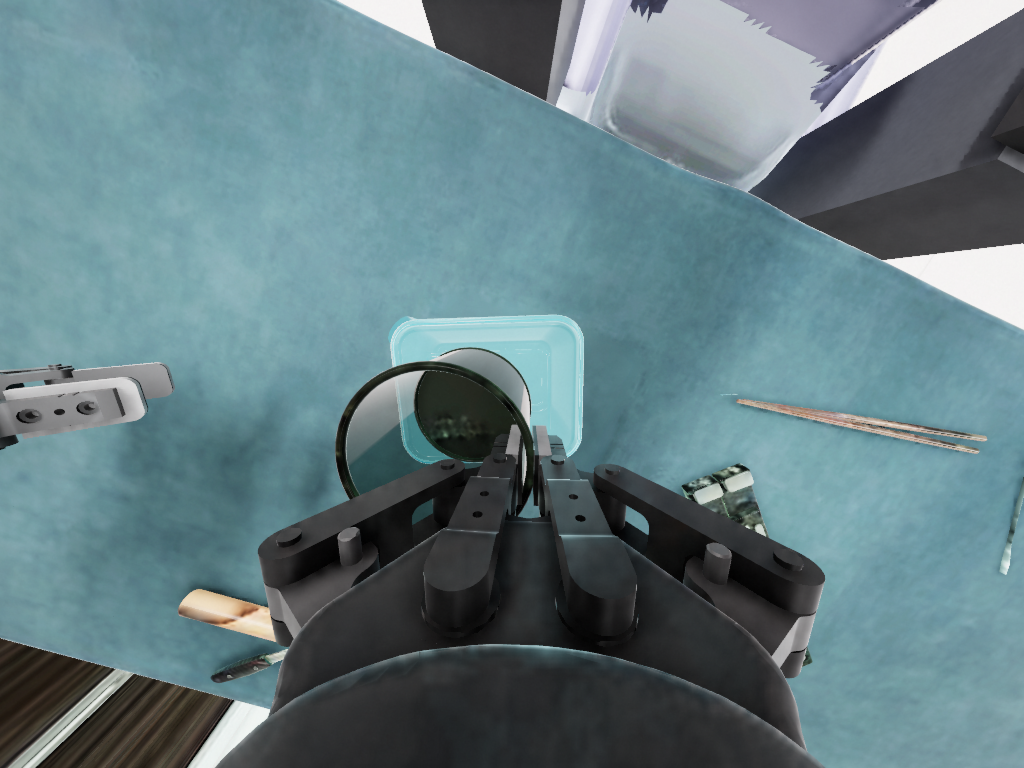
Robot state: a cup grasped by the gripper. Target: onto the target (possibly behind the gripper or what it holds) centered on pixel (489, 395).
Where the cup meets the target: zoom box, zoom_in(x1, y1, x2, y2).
zoom_in(380, 320, 630, 570)
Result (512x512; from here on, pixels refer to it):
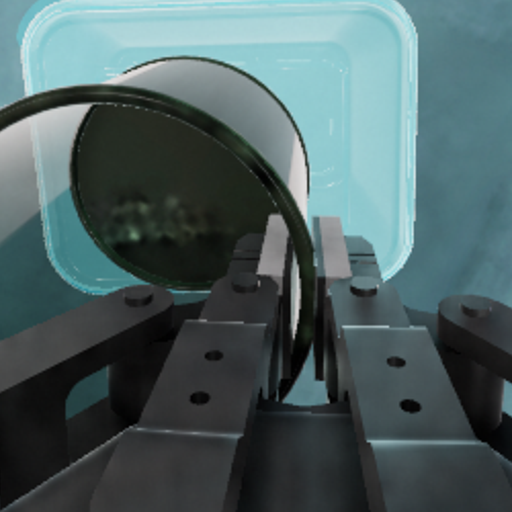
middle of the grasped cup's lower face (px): x=189, y=175
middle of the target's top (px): x=224, y=155
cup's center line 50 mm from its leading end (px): x=155, y=224
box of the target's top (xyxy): [93, 62, 348, 241]
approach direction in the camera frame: [0.01, -0.25, 0.97]
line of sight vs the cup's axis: 18.9°
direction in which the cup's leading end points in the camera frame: [0.06, -0.20, 0.98]
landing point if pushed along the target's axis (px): x=193, y=165
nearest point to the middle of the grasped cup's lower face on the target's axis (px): x=221, y=164
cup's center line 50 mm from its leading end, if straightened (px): x=166, y=231
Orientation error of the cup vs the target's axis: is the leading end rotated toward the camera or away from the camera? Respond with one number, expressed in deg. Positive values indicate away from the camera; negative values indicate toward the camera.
1.4
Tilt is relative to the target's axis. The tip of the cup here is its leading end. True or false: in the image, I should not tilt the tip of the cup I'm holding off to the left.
False
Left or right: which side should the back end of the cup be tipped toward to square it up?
Right
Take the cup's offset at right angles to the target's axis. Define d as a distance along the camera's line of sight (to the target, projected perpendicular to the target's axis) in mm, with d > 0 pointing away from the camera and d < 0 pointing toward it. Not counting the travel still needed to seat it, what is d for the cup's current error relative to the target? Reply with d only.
7.6
